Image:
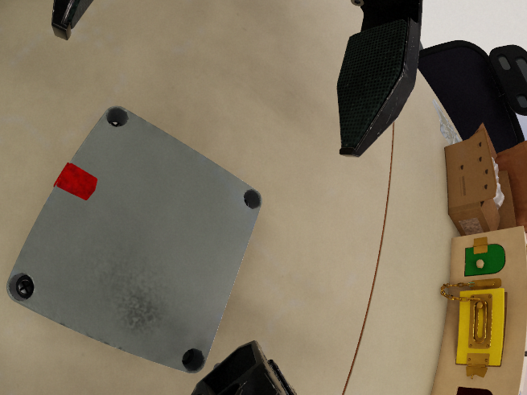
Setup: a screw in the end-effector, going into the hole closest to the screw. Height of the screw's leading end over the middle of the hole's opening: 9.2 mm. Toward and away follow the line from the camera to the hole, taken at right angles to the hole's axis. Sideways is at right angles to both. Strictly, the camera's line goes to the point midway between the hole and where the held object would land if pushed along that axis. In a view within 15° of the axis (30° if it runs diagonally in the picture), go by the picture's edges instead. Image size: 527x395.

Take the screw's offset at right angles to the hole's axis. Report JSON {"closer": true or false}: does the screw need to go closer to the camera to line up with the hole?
{"closer": true}
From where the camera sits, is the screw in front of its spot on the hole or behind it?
behind
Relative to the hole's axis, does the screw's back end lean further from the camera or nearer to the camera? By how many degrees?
Can't tell exactly from this view: somewhere between 23 deg nearer and 22 deg further. I'd look again from closer, or from another side.
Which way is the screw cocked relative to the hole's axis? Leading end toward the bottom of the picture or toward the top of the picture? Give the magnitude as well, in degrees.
Unclear from this view: probably between 28 deg up and 17 deg down. I'd look again from closer, or from another side.
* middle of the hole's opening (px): (193,359)
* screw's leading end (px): (217,368)
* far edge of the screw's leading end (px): (222,370)
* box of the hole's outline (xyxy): [182, 348, 203, 370]
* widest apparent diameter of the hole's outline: 23 px
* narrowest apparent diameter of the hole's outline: 20 px
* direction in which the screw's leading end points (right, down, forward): [-0.56, 0.18, 0.81]
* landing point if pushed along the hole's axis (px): (206,362)
